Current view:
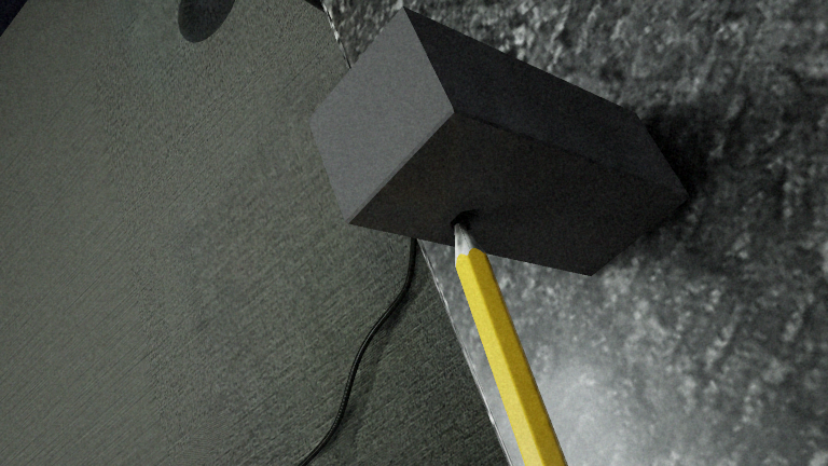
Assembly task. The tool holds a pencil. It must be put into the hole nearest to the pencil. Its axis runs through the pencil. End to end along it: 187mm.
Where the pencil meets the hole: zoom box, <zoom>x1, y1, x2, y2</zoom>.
<zoom>380, 170, 550, 340</zoom>
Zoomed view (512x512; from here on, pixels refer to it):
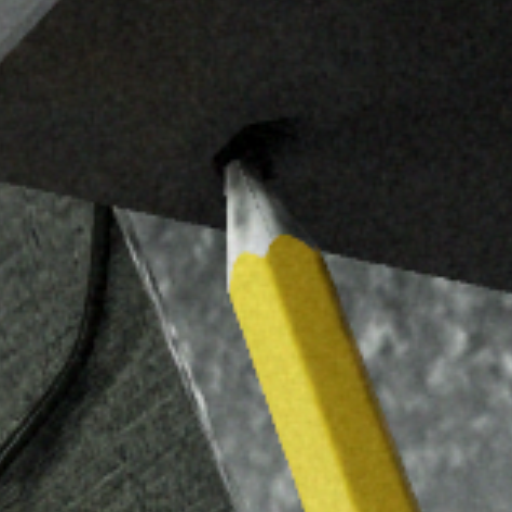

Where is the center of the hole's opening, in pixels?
[263, 151]

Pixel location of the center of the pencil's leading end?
[236, 163]

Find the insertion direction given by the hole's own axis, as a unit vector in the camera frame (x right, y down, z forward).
[-0.33, -0.78, 0.53]

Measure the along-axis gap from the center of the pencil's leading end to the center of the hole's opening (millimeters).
1.2

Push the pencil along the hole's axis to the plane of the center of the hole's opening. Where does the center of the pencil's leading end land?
[231, 151]

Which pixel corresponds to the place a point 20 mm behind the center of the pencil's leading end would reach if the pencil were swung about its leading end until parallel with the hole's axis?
[338, 390]

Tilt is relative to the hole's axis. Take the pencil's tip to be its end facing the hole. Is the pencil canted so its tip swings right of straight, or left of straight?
Right

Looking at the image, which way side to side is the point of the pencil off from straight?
Right

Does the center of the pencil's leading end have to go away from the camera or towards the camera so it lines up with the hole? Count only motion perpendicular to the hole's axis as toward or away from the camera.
Away

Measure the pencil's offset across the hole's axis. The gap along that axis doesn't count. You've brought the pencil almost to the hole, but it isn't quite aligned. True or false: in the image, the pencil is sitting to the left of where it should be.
True

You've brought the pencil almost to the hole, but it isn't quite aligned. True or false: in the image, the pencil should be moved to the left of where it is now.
False

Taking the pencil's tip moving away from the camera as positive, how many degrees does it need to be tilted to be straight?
-8.2°

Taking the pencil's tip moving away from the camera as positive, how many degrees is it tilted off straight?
8.2°
